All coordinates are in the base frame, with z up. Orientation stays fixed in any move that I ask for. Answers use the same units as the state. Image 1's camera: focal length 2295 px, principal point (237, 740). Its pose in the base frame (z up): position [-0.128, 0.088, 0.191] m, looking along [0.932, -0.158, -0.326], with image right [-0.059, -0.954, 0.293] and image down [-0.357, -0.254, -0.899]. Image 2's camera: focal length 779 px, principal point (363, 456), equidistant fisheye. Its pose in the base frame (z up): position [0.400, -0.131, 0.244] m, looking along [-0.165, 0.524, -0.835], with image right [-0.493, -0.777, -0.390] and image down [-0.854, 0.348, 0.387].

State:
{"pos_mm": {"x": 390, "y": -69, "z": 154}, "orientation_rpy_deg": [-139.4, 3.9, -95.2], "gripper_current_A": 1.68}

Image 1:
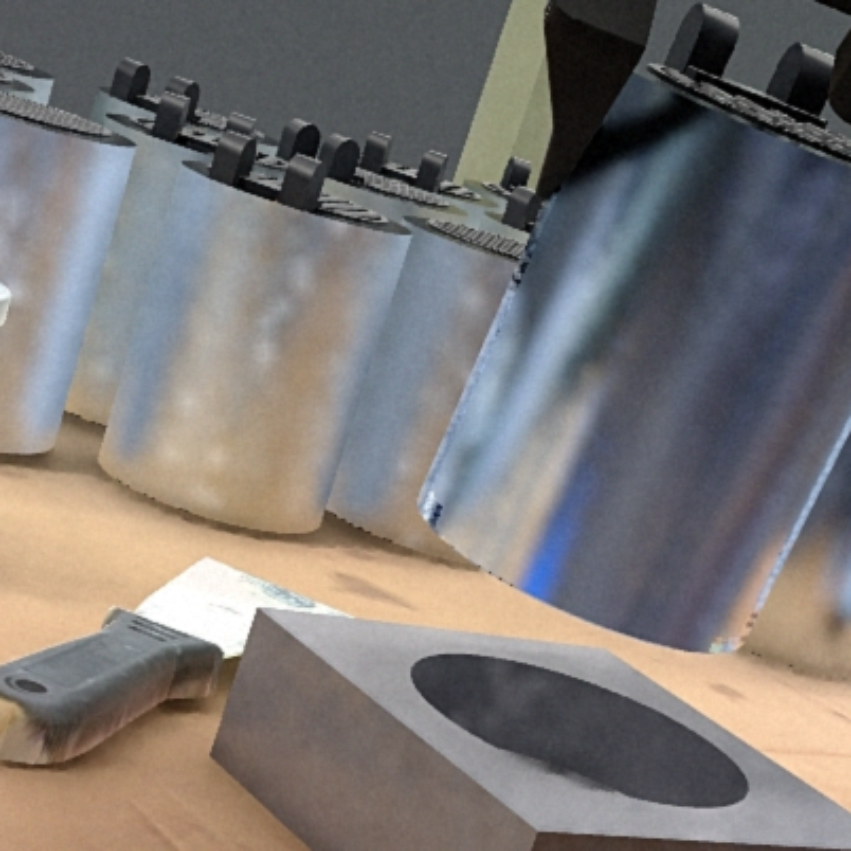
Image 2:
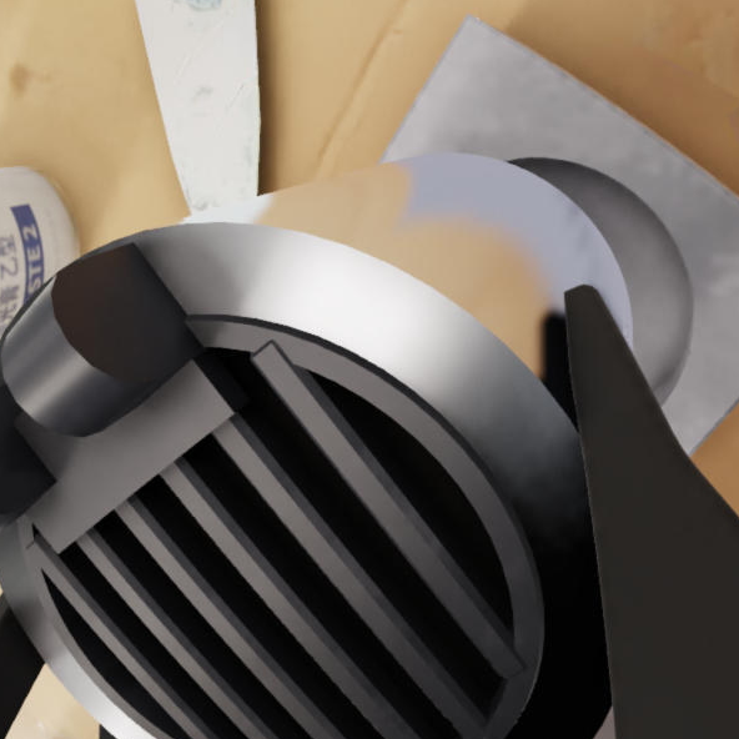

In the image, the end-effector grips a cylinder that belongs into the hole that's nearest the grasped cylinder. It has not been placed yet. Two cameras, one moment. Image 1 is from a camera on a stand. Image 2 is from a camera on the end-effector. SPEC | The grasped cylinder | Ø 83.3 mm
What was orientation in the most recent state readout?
[-139.4, 3.9, -95.2]
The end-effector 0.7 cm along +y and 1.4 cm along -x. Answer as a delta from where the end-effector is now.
{"x": -14, "y": 7, "z": 0}
